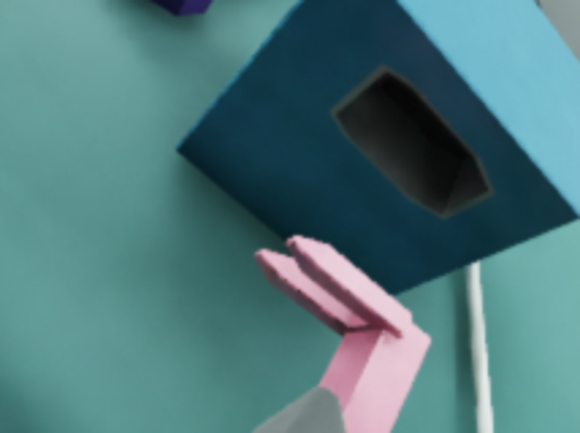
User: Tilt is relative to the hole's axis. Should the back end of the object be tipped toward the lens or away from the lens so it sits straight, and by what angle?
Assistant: Toward the lens, 11°
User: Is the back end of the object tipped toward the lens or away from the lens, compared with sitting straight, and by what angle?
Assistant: Away from the lens, 11°
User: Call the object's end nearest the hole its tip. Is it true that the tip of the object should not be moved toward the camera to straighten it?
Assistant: Yes
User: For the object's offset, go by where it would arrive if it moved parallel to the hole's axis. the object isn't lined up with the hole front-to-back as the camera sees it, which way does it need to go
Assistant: back, away from the camera
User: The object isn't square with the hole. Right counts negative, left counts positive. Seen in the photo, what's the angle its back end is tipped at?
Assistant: 3°
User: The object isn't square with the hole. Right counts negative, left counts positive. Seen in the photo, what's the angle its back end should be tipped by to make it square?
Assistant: -3°
